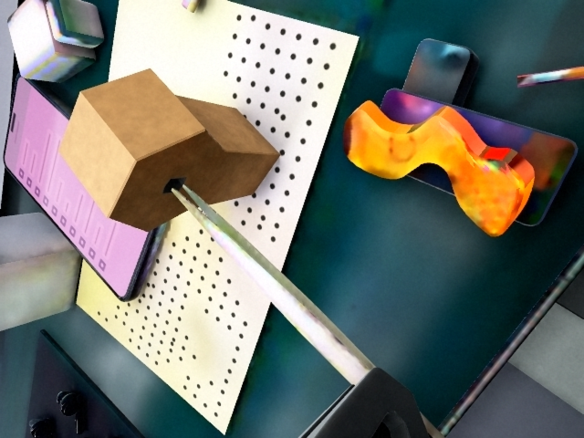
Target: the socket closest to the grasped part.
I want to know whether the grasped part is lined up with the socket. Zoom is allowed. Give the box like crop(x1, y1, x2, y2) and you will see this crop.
crop(160, 130, 270, 240)
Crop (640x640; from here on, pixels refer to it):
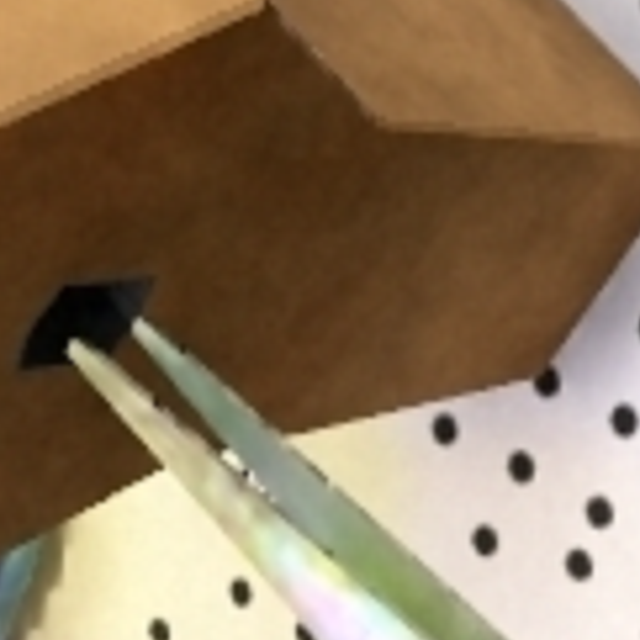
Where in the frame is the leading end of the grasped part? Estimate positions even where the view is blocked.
(105, 332)
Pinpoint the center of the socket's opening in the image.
(85, 324)
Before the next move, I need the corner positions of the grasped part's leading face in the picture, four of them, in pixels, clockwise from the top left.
(71, 336), (147, 311), (137, 328), (62, 354)
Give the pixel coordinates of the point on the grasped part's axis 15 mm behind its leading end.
(274, 505)
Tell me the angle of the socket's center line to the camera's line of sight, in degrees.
60
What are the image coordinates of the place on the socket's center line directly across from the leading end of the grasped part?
(99, 341)
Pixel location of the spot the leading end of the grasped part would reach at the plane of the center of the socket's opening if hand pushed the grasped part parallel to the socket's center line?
(91, 315)
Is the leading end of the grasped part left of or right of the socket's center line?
Right
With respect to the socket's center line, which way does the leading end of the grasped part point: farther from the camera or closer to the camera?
Closer
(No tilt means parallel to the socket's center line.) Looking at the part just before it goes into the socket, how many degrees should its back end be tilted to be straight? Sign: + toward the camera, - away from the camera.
+6°
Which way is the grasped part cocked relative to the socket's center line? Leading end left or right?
Left
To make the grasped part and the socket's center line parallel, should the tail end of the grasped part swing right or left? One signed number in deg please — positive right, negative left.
-5
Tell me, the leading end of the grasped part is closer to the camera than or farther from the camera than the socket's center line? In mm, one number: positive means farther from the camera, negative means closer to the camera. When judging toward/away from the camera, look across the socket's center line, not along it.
0
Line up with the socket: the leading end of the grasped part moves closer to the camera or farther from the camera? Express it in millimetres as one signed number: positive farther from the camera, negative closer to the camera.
0
